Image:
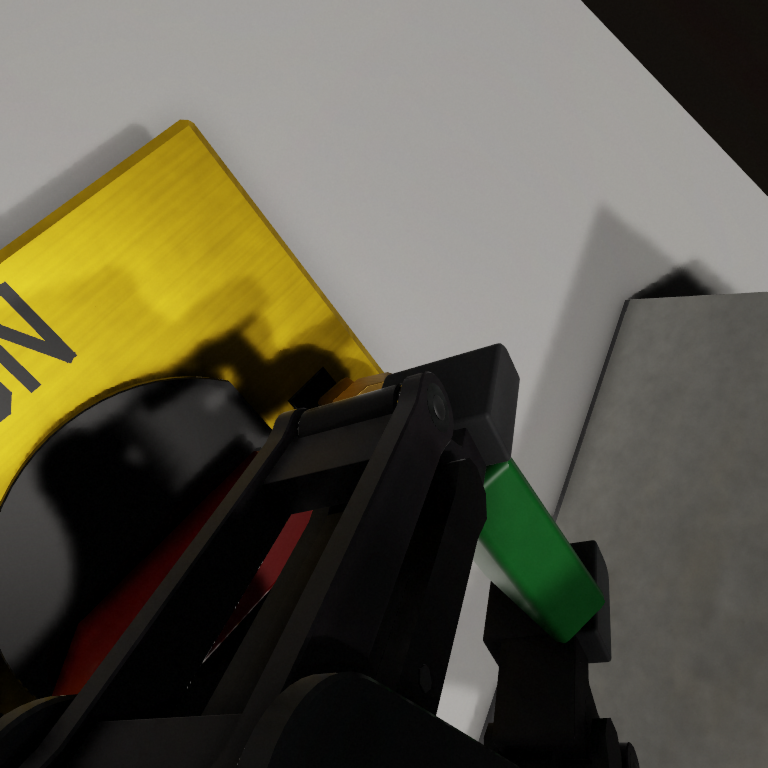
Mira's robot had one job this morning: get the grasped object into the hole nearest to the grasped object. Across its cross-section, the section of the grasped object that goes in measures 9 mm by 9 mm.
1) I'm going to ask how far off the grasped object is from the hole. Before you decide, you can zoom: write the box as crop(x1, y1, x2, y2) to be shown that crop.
crop(270, 320, 410, 460)
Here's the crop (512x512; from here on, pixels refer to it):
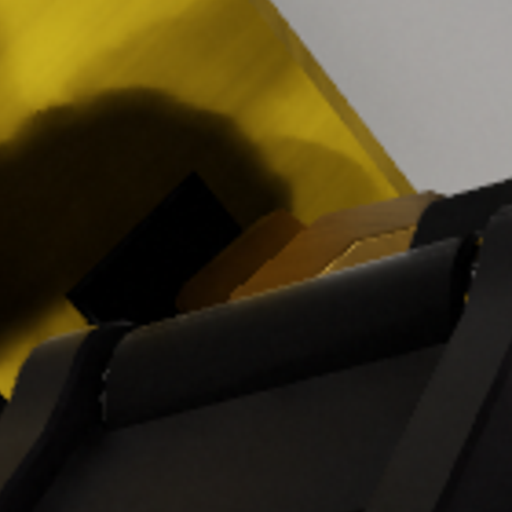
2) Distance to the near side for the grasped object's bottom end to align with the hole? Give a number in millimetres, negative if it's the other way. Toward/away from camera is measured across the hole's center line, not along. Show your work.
Leading end at x=251, y=291, hole at x=185, y=299
Gap along the axis ≈ 4.3 mm
Pushed straight in, it lands at x=221, y=286
Its miss has a component of 32.5 px to the far side
Scale that way ≈ 14.03 px/mm
Offset = 32.5 / 14.03 = 2.3 mm
Answer: 2.3
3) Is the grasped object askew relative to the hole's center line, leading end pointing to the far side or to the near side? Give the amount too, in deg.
Far side, 2°
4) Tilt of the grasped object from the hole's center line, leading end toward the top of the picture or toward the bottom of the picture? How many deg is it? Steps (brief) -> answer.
Leading end at x=251, y=291
10 mm back along its center line: x=311, y=339
If it were straight, that would be at x=325, y=304
The difference has a component of 36.7 px toward the bottom of the picture
At about 16.76 px/mm, that's 36.7 / 16.76 = 2.2 mm
Its tail end leans asin(2.2 / 10) = 13° that way, so its leading end points toward the top of the picture
Answer: Up, 13°
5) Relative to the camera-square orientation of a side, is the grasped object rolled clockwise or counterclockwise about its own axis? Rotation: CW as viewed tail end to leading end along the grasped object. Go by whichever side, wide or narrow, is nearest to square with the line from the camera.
Clockwise
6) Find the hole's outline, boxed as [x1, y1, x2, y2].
[76, 182, 290, 416]
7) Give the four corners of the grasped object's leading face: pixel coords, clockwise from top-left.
x=166, y=289, x=263, y=205, x=332, y=293, x=239, y=376
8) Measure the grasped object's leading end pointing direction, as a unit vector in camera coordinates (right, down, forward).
[-0.42, -0.27, 0.87]
